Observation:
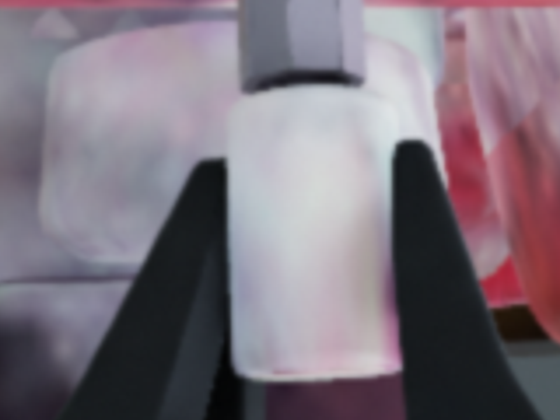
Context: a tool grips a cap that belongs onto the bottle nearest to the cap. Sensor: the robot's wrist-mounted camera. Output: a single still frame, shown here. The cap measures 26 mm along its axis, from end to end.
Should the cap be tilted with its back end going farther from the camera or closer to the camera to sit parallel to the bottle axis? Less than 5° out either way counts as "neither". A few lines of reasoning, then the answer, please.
If it were straight, the cap would be seen about 75° from end-on
It's seen about 74° from end-on
Its back end leans 75 - 74 = 1° closer to the camera, so its leading end points farther from the camera
Answer: neither
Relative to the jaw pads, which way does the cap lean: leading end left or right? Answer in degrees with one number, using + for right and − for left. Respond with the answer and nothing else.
1
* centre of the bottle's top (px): (303, 86)
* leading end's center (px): (311, 106)
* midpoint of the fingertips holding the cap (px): (320, 183)
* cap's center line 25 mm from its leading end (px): (322, 364)
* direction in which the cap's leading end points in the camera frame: [-0.04, -0.97, 0.22]
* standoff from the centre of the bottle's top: 2.6 mm
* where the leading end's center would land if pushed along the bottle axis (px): (310, 81)
